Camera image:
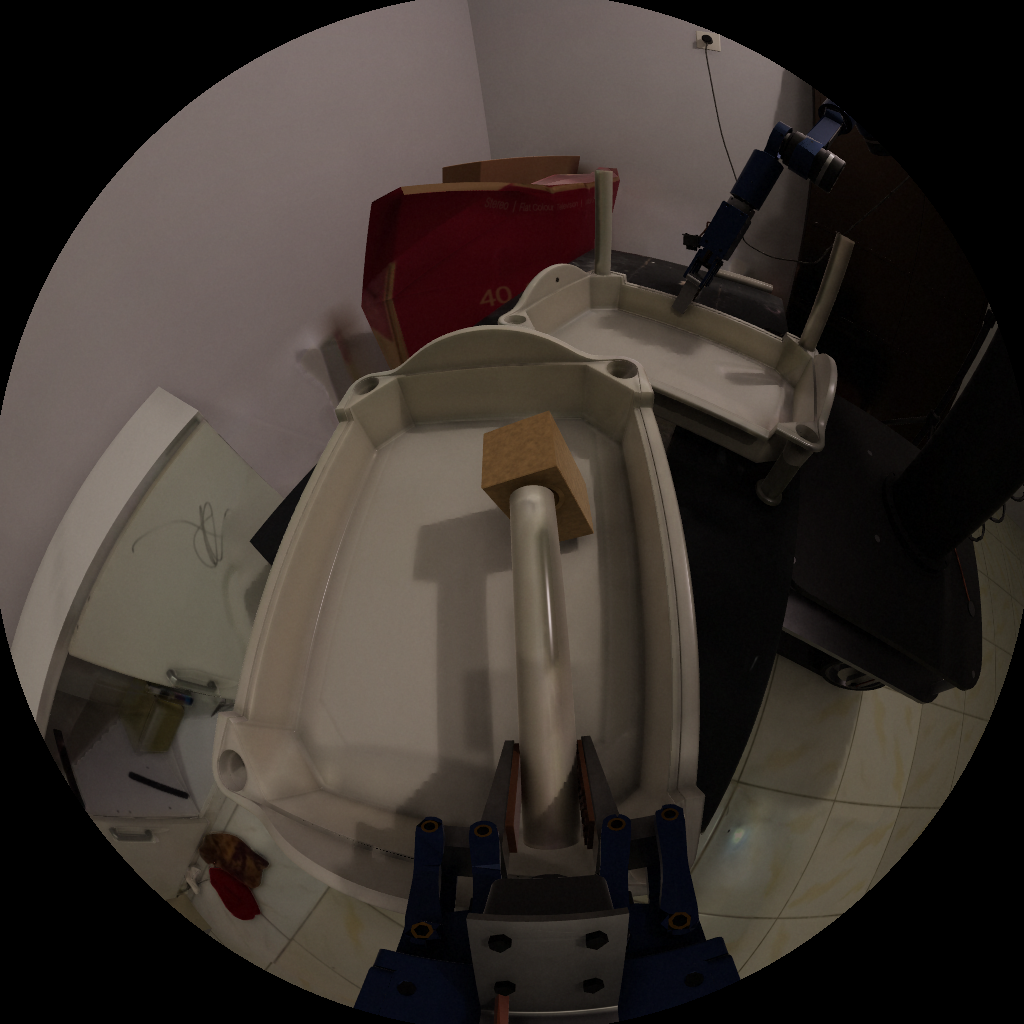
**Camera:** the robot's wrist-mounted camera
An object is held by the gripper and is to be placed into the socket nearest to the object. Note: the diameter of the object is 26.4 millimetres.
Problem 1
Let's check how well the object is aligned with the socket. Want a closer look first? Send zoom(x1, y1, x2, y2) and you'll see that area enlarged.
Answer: zoom(420, 430, 660, 670)
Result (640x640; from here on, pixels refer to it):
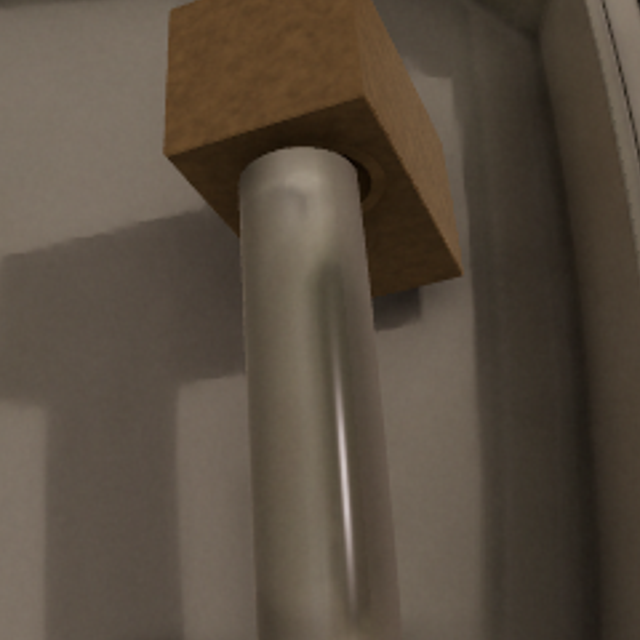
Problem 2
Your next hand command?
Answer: Swing the object's tail end 2° closer to the camera, pivoting on its leading end. Move the object 3 mm right and 6 mm farther from the camera. Then slide it straight in.
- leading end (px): (297, 180)
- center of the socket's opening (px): (312, 187)
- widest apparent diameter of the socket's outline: 118 px
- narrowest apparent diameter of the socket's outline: 68 px
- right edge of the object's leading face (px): (357, 176)
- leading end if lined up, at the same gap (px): (313, 195)
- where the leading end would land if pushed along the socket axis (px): (297, 173)
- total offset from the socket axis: 7 mm
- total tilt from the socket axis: 2°
